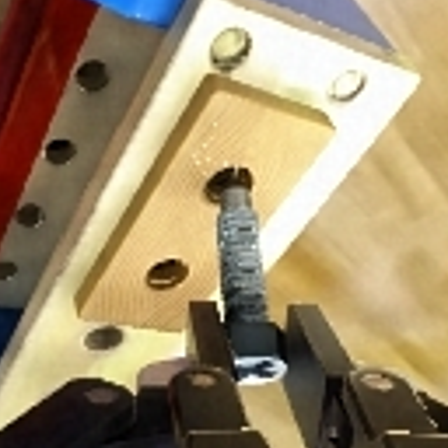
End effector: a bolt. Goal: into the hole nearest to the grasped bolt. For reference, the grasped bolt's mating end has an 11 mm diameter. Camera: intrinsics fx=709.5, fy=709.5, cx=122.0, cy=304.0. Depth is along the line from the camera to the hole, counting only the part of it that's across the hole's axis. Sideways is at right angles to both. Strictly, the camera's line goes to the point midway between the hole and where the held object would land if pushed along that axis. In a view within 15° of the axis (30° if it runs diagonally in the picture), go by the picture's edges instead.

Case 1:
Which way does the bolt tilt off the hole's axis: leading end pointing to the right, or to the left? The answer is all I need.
Right
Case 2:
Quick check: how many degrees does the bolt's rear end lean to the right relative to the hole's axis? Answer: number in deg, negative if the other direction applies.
-16
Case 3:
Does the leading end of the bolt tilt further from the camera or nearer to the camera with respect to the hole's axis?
Nearer
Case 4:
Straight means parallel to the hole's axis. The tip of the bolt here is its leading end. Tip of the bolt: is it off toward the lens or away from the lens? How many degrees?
Toward the lens, 9°
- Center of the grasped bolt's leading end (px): [234, 194]
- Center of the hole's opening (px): [229, 186]
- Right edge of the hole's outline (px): [252, 175]
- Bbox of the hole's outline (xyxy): [205, 166, 253, 205]
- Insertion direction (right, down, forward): [-0.19, -0.75, 0.63]
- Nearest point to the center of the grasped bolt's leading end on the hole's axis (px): [232, 193]
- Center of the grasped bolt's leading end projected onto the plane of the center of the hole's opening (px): [231, 186]
